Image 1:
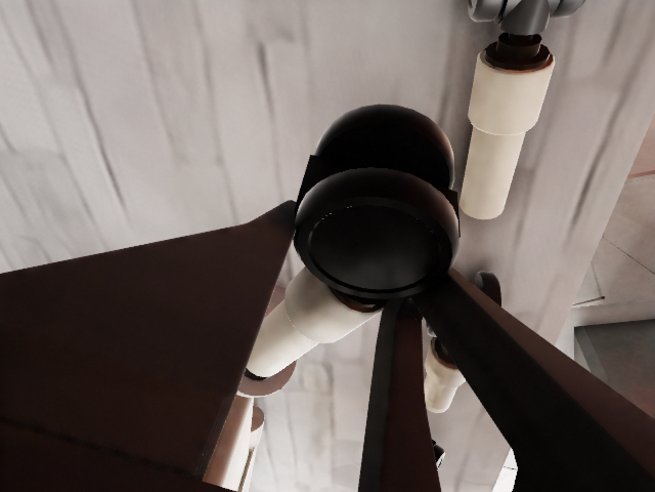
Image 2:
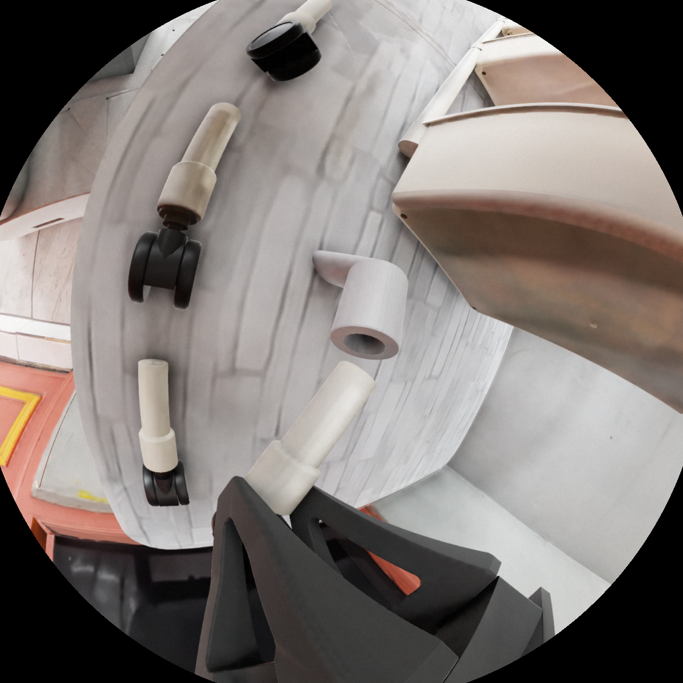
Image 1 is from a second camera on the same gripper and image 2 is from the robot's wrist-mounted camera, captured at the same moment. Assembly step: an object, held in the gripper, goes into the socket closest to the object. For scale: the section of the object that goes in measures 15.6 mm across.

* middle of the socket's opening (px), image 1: (259, 356)
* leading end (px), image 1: (262, 353)
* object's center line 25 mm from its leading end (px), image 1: (297, 324)
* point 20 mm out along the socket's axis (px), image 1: (266, 350)
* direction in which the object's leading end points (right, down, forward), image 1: [-0.50, 0.51, 0.70]
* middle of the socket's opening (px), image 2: (364, 344)
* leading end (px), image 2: (358, 373)
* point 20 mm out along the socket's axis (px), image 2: (352, 395)
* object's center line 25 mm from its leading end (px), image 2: (317, 430)
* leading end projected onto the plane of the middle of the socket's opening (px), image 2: (364, 345)
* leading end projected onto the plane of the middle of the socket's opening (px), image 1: (258, 356)
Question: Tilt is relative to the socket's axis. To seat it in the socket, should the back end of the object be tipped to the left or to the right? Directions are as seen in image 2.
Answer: right
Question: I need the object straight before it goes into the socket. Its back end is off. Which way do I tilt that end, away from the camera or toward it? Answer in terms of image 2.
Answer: Toward the camera.
